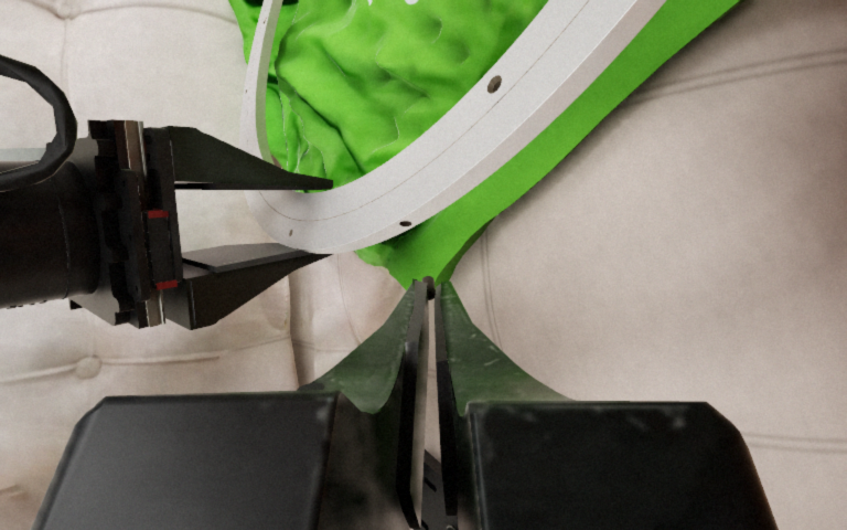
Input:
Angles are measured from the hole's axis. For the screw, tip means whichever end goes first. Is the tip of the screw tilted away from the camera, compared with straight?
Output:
Yes

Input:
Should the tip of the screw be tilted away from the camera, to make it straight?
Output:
No

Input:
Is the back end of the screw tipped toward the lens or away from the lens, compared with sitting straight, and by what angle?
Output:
Toward the lens, 26°

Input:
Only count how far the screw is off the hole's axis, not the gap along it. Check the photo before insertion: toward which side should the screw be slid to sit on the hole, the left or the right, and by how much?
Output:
The left, 8 mm

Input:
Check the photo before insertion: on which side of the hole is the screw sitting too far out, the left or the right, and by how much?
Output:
The right, 8 mm

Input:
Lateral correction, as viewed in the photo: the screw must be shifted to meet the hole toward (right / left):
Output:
Left

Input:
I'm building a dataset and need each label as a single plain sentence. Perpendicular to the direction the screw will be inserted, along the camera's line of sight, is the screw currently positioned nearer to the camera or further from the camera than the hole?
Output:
It is positioned nearer to the camera.
